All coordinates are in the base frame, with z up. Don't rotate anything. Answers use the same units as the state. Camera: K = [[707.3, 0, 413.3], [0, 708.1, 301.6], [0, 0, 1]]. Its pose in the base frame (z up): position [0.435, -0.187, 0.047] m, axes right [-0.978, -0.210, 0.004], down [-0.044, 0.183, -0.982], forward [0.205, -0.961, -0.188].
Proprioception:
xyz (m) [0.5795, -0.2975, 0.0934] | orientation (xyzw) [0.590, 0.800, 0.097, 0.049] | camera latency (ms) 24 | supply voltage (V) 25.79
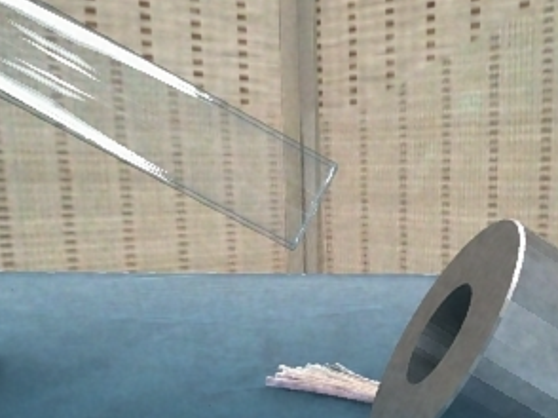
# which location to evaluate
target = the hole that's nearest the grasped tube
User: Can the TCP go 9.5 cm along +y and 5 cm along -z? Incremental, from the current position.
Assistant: [0.0000, 0.0950, -0.0500]
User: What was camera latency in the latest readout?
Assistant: 24 ms
